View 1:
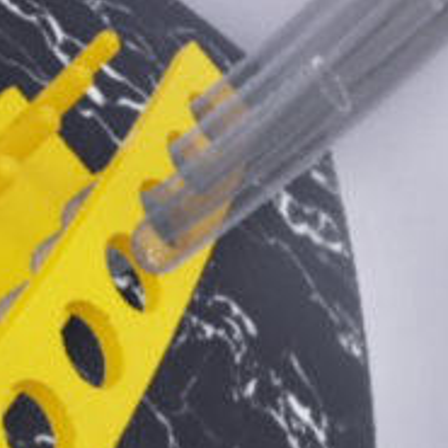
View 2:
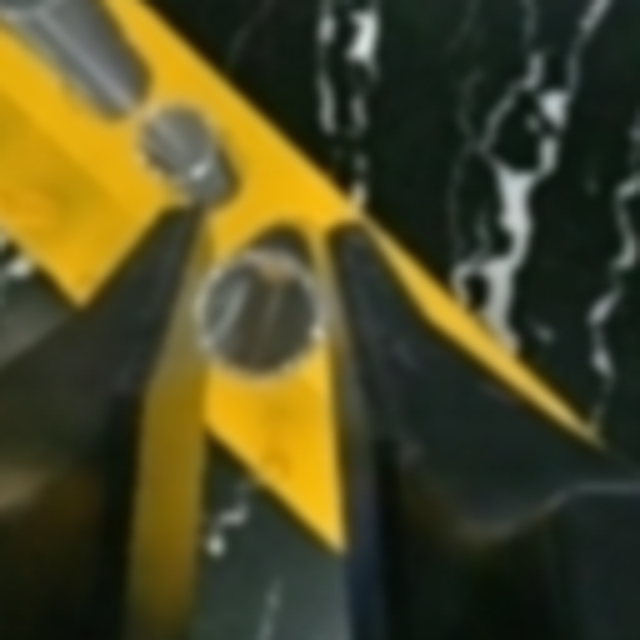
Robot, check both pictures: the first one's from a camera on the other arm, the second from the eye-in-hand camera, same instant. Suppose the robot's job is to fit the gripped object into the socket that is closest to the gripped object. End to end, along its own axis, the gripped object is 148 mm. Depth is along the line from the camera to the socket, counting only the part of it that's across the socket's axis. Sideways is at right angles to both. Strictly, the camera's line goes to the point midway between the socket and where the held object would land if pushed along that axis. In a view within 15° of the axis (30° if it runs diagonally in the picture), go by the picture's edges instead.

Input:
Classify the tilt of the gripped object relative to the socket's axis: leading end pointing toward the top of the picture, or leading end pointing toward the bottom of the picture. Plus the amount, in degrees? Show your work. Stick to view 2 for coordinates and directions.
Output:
Leading end at (282, 253)
50 mm back along its center line: (277, 265)
If it were straight, that would be at (281, 250)
The difference has a component of 14.8 px toward the bottom of the picture
At about 5.03 px/mm, that's 14.8 / 5.03 = 2.9 mm
Its rear end leans asin(2.9 / 50) = 3° that way, so its leading end points toward the top of the picture
=> Up, 3°

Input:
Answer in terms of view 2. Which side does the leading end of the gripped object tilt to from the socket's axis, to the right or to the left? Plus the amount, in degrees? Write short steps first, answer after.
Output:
Leading end at (282, 253)
50 mm back along its center line: (277, 265)
If it were straight, that would be at (281, 250)
The difference has a component of 3.6 px to the left
At about 5.03 px/mm, that's 3.6 / 5.03 = 0.7 mm
Its rear end leans asin(0.7 / 50) = 1° that way, so its leading end points to the right
=> Right, 1°

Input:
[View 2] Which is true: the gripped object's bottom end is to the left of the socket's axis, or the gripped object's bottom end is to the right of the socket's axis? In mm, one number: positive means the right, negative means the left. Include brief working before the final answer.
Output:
Leading end at (282, 253), socket at (295, 258)
Gap along the axis ≈ 1.7 mm
Pushed straight in, it lands at (282, 253)
Its miss has a component of 13.9 px to the left
Scale that way ≈ 4.1 px/mm
Offset = 13.9 / 4.1 = 3.4 mm
=> -3.4

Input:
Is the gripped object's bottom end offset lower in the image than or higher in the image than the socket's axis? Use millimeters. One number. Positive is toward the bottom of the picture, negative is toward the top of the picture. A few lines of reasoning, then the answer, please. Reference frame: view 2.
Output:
Leading end at (282, 253), socket at (295, 258)
Gap along the axis ≈ 1.7 mm
Pushed straight in, it lands at (282, 253)
Its miss has a component of 5.5 px toward the top of the picture
Scale that way ≈ 4.1 px/mm
Offset = 5.5 / 4.1 = 1.3 mm
=> -1.3
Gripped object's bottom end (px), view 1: (139, 258)
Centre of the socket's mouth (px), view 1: (134, 272)
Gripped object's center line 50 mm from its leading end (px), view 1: (268, 155)
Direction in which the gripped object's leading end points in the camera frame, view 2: [-0.02, -0.03, 1.00]
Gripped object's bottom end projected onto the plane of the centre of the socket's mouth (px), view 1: (134, 261)

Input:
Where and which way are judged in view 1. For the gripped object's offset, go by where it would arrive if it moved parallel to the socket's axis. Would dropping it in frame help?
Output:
Yes

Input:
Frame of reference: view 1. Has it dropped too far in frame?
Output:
No
